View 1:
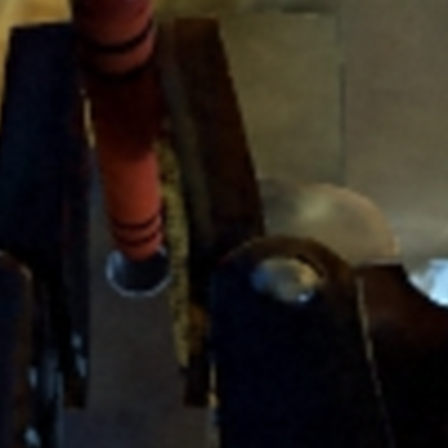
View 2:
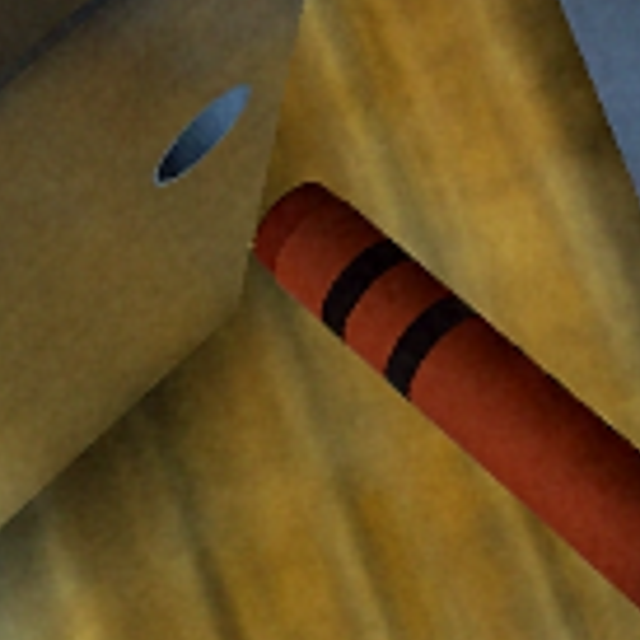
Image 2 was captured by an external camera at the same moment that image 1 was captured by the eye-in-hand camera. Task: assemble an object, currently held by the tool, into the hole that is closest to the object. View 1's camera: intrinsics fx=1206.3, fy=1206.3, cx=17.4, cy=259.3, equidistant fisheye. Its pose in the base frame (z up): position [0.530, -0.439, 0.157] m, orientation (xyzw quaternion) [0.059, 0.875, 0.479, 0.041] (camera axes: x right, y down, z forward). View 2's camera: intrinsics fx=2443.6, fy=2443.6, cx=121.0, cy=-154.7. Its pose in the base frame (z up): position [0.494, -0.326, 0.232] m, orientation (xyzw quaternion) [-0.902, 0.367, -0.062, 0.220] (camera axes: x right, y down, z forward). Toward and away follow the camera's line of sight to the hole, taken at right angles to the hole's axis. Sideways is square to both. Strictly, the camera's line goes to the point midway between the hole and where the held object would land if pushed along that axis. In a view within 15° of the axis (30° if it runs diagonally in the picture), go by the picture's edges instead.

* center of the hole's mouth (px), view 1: (139, 268)
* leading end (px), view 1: (136, 237)
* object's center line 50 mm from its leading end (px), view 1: (120, 93)
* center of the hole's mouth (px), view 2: (202, 135)
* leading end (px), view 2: (286, 219)
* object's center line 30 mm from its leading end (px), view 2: (590, 486)
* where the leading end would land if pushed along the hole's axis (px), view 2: (200, 136)
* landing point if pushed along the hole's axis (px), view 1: (140, 269)
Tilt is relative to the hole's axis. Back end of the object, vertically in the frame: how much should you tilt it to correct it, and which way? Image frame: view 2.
2°, down
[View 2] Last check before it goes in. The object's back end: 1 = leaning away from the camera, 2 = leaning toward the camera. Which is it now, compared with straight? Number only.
2
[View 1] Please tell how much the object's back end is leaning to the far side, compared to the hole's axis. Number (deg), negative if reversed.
-15
